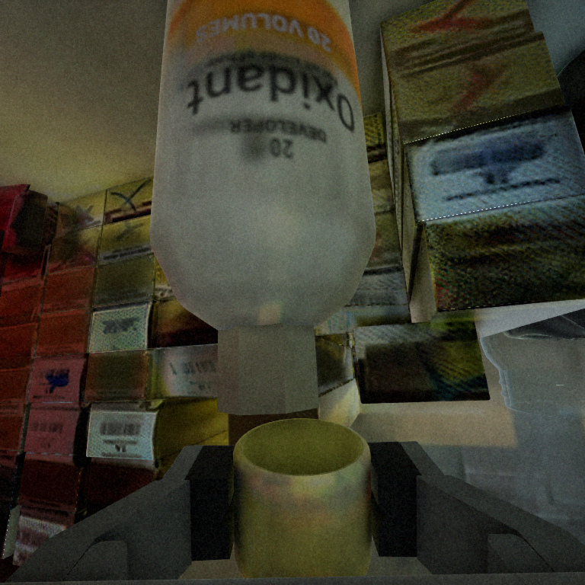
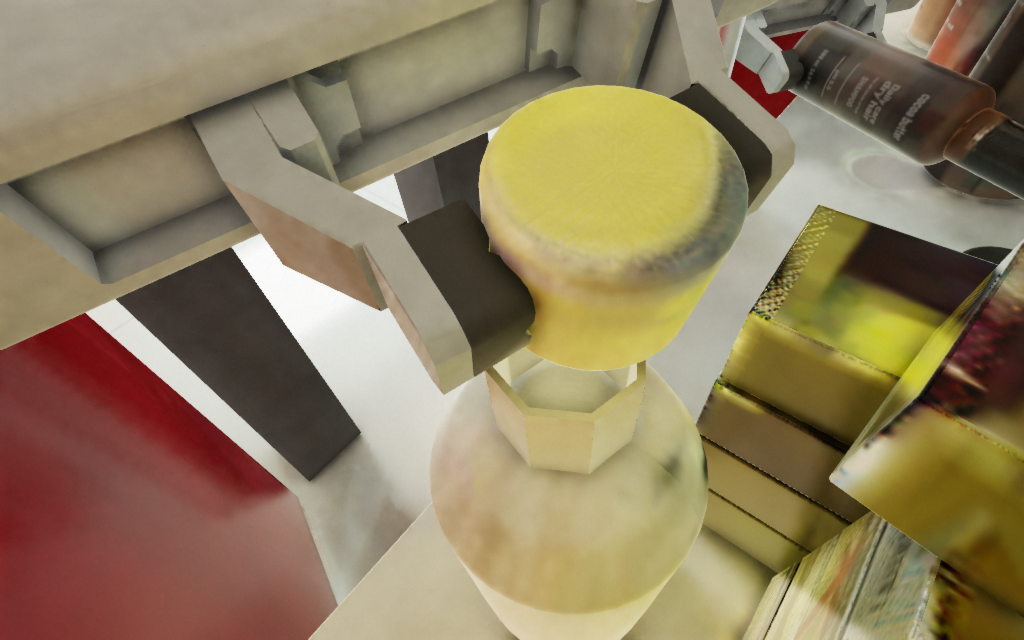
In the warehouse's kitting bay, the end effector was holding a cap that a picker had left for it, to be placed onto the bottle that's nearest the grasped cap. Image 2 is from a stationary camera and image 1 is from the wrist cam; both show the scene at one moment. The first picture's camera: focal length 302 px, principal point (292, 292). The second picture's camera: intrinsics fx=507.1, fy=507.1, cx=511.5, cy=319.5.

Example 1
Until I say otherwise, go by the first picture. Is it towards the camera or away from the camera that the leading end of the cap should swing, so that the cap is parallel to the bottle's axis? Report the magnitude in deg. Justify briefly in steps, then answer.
Leading end at (301, 441)
20 mm back along its center line: (302, 523)
If it were straight, that would be at (305, 533)
The difference has a component of 8.5 px away from the camera
At about 2.17 px/mm, that's 8.5 / 2.17 = 3.9 mm
Its rear end leans asin(3.9 / 20) = 11° that way, so its leading end points towards the camera
Answer: Away, 11°

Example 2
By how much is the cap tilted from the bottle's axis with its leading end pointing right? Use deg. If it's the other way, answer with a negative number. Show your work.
Leading end at (301, 441)
20 mm back along its center line: (302, 523)
If it were straight, that would be at (305, 533)
The difference has a component of 2.1 px left
At about 4.11 px/mm, that's 2.1 / 4.11 = 0.5 mm
Its rear end leans asin(0.5 / 20) = 1° that way, so its leading end points right
Answer: 1

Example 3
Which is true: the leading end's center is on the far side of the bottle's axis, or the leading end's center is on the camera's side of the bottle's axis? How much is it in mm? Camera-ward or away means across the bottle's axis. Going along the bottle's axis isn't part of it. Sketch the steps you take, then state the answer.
The first picture: leading end at (301, 441), bottle at (270, 406)
The second picture: leading end at (587, 279), bottle at (565, 348)
Let g be the gap along the axis, d the offset away from the first picture's camera, and s the offset to the right in the first picture
s ≈ 7.6 mm
In the first picture it looks 8.7 mm out along the axis: 0.99 g - 0.12 d + 0.01 s = 8.7
In the second picture it looks 11.5 mm out along the axis: 0.57 g - 0.67 d + 0.46 s = 11.5
Solving: g = 8.1 mm, d = -5.1 mm
Answer: Camera's side, 5.1 mm
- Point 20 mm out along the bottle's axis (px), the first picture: (273, 488)
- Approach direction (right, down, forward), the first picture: [-0.05, -0.97, 0.23]
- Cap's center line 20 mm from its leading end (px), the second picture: (607, 197)
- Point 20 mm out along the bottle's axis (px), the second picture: (566, 265)
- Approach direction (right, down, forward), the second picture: [0.08, 0.62, 0.78]
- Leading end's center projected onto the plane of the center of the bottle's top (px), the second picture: (585, 309)
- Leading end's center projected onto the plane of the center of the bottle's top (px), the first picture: (299, 407)

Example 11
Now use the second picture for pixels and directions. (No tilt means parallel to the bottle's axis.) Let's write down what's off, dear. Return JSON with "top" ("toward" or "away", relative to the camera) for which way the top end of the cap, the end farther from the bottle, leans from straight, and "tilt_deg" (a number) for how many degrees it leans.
{"top": "toward", "tilt_deg": 10}

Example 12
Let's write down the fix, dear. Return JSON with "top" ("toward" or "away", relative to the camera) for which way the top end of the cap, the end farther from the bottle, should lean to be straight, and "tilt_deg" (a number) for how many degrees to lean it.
{"top": "away", "tilt_deg": 10}
